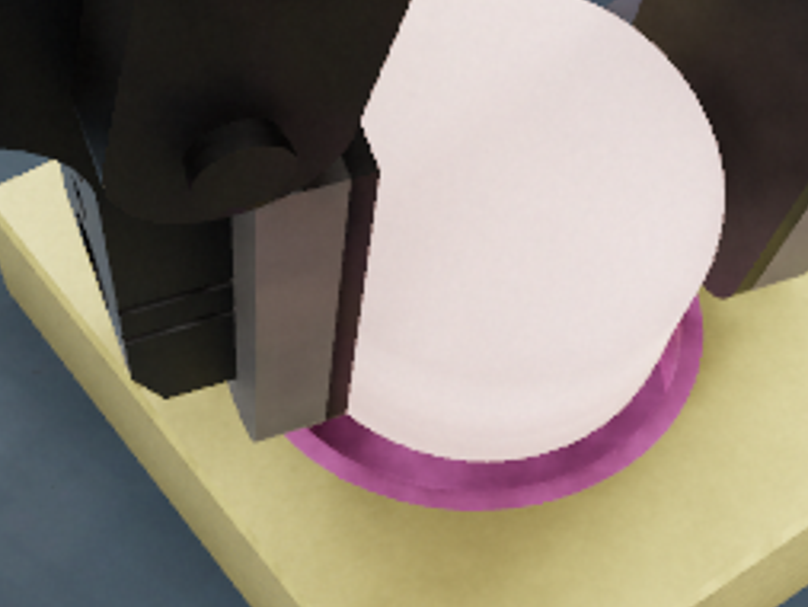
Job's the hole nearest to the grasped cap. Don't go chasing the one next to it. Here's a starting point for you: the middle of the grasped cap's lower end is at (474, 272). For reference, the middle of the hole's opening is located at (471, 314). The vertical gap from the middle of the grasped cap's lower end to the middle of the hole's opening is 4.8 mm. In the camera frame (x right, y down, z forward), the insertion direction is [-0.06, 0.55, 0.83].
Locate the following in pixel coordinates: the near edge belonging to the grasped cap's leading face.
(460, 460)

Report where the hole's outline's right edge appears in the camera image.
(681, 324)

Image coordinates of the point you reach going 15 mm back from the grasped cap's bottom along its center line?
(504, 176)

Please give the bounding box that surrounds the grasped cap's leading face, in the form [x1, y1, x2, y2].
[270, 97, 670, 461]

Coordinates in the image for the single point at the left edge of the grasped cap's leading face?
(270, 251)

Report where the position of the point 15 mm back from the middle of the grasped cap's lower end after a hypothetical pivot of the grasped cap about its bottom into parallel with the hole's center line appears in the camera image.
(480, 132)

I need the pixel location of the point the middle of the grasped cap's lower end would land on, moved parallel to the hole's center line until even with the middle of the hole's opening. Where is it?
(473, 311)

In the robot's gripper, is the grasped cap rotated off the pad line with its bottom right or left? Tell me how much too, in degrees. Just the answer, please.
0.0°

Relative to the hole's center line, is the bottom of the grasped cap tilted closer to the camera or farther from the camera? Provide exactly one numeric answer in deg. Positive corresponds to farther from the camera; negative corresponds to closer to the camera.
14.2

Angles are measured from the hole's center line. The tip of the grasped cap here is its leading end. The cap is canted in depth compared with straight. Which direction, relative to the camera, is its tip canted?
Away from the camera
